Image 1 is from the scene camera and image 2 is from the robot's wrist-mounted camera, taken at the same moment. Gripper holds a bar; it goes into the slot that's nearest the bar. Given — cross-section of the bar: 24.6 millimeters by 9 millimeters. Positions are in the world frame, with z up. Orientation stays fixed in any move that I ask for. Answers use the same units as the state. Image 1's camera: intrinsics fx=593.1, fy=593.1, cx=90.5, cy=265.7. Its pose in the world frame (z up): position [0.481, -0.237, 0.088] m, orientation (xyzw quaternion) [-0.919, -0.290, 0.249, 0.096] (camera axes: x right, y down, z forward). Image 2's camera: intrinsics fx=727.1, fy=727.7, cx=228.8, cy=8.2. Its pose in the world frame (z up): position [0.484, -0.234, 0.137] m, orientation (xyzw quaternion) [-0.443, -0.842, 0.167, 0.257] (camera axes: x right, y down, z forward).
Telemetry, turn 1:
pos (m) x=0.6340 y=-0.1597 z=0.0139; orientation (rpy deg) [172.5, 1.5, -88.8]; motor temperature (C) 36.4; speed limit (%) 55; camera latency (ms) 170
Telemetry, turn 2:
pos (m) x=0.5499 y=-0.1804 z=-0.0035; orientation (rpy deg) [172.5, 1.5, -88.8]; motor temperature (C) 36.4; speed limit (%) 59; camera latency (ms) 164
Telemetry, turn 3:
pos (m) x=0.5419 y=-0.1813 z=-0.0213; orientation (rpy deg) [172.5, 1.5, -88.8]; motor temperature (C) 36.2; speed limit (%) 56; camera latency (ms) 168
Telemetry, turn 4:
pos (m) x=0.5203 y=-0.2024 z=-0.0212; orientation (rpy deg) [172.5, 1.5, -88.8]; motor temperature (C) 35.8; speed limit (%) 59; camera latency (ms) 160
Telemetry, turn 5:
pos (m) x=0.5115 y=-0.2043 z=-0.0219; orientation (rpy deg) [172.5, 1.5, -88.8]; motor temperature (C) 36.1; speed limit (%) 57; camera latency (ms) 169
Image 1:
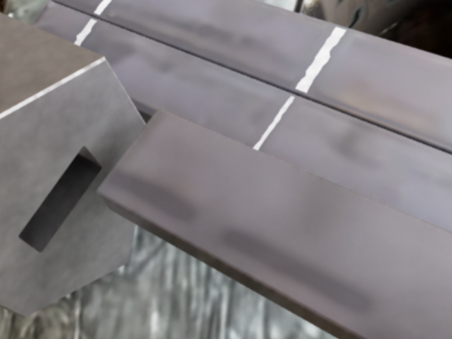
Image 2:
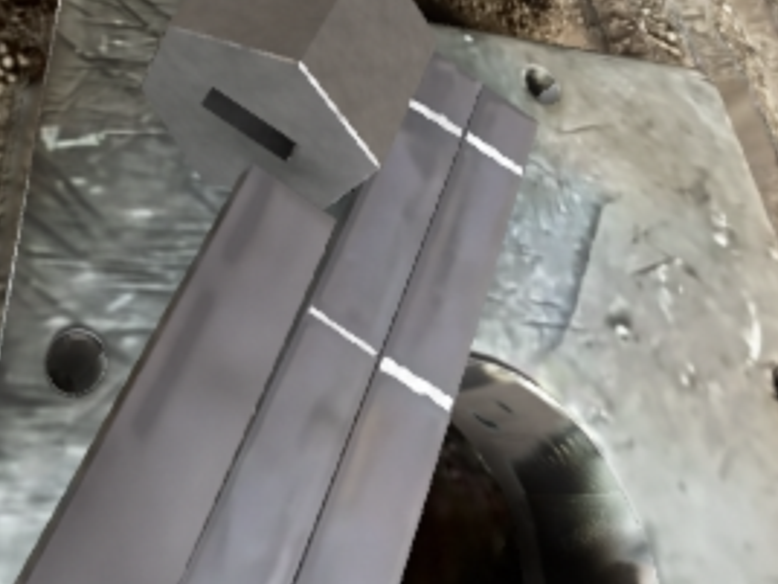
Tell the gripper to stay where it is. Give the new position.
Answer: x=0.5115 y=-0.2043 z=-0.0219

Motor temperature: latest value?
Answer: 36.1 C
